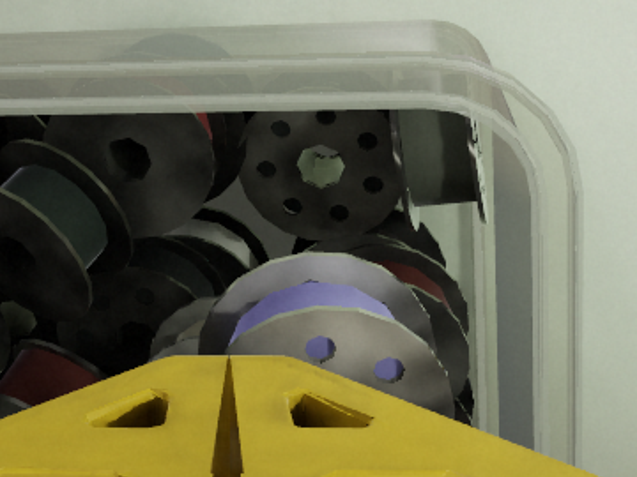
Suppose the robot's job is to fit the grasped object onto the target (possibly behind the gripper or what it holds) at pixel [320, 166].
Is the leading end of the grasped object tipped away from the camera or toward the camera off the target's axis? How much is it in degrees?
1.8 deg away
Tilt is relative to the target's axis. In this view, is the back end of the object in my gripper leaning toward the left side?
No
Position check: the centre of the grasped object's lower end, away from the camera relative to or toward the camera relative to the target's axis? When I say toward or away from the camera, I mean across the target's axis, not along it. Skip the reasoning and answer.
toward
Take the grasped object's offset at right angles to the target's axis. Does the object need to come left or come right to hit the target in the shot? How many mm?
Left, 3.3 mm
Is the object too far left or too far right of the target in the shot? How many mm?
Right, 3.3 mm
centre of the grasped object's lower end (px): (315, 355)
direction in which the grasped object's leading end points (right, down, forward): [-0.01, -0.35, 0.94]
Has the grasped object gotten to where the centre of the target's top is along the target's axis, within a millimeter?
no
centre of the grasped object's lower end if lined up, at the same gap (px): (272, 382)
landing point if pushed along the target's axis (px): (352, 143)
